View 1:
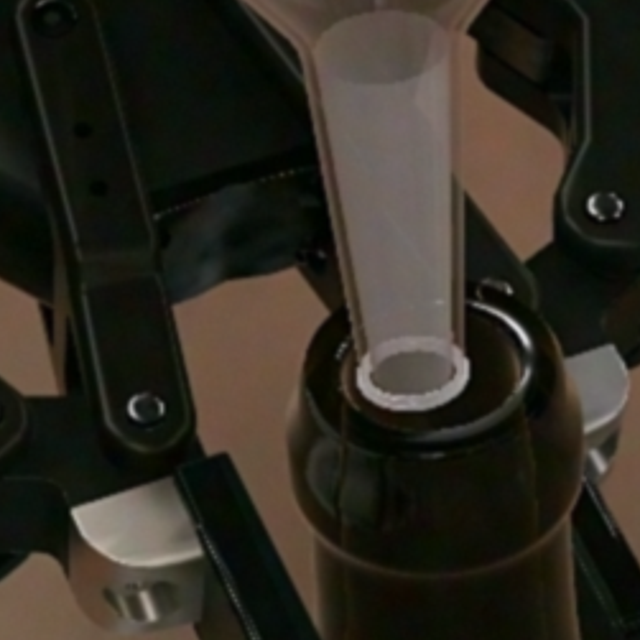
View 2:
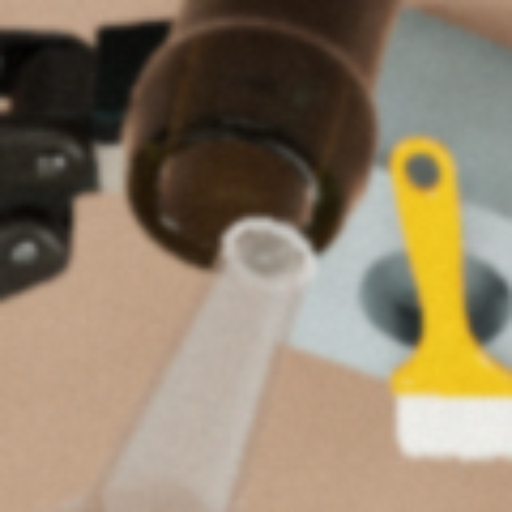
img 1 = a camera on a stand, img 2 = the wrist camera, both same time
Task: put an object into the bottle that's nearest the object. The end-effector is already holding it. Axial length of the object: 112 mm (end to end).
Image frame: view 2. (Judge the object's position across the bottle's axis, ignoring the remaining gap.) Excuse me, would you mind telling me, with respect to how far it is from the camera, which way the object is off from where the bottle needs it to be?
Too far from the camera
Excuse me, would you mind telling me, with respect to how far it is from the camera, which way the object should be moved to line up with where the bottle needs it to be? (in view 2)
Nearer the camera
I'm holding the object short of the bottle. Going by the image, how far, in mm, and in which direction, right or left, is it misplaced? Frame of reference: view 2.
6 mm, right
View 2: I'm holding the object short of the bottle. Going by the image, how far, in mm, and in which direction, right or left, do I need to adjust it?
6 mm, left
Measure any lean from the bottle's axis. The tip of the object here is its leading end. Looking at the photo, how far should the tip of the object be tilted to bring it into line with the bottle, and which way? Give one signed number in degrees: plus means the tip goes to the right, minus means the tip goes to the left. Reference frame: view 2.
-8°
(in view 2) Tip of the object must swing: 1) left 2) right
1
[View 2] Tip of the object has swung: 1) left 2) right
2
